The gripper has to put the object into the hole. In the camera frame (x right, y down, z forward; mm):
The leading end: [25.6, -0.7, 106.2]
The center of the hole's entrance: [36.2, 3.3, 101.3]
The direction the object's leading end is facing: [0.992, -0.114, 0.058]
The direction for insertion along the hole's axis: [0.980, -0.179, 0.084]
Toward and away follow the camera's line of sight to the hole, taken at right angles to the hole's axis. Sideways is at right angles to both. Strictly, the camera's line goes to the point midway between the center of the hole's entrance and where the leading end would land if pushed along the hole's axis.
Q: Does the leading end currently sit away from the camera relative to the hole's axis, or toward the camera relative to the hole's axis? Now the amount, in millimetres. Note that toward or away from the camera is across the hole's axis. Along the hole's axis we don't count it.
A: Away, 5.3 mm
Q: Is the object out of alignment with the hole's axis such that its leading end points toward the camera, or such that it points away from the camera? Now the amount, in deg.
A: Toward, 1 deg
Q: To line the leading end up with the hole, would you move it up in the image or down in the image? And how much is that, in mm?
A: Down, 6.2 mm
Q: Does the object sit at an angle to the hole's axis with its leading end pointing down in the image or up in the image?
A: Down
